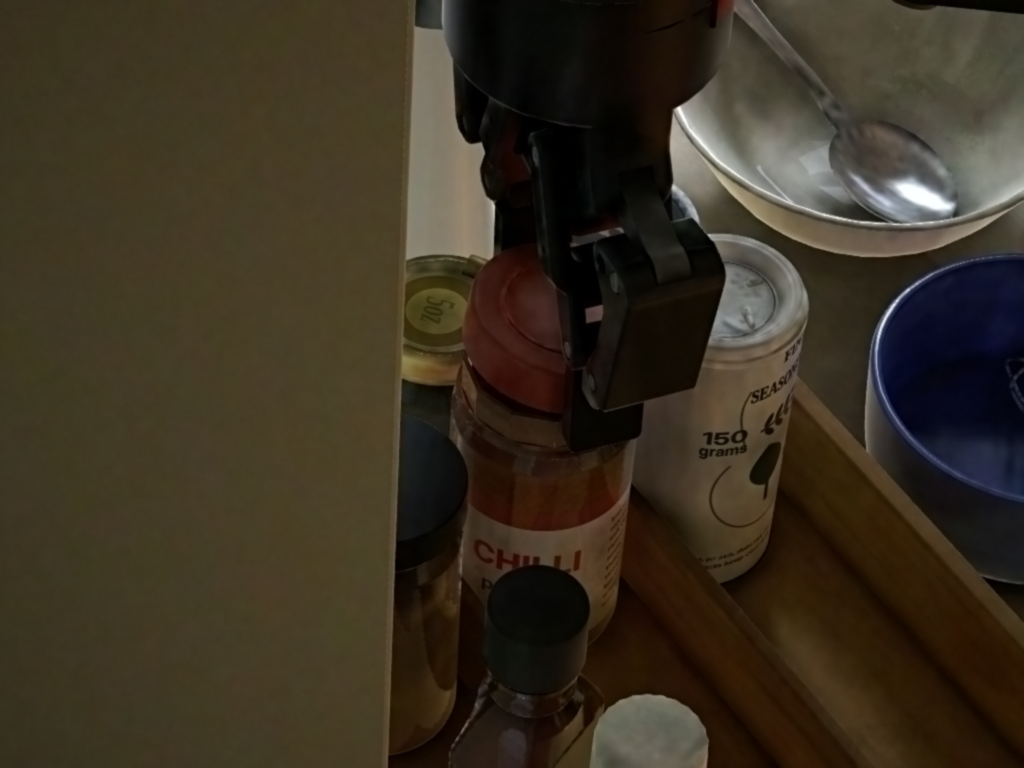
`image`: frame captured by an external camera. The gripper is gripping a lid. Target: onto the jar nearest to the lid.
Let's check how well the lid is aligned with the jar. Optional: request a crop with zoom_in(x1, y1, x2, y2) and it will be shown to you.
zoom_in(380, 190, 750, 560)
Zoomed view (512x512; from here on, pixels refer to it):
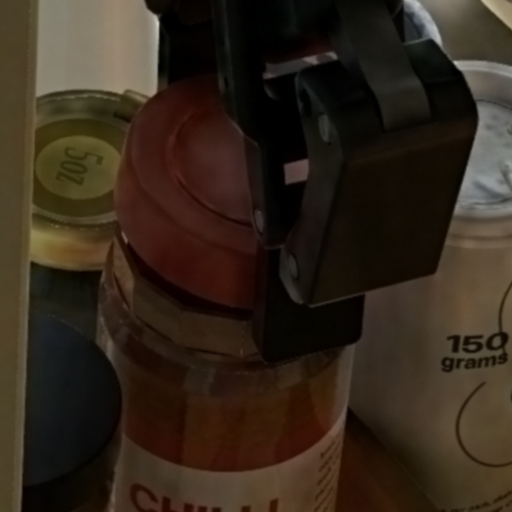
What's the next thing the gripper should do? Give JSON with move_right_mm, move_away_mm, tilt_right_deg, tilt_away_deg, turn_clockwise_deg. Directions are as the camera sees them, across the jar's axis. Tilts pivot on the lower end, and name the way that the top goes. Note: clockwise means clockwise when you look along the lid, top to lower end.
{"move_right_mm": -2.2, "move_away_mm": -0.4, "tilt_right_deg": -8, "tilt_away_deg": -3, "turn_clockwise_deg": 0}
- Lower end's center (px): (246, 213)
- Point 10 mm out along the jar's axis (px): (237, 197)
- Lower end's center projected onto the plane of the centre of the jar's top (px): (245, 229)
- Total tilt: 8°
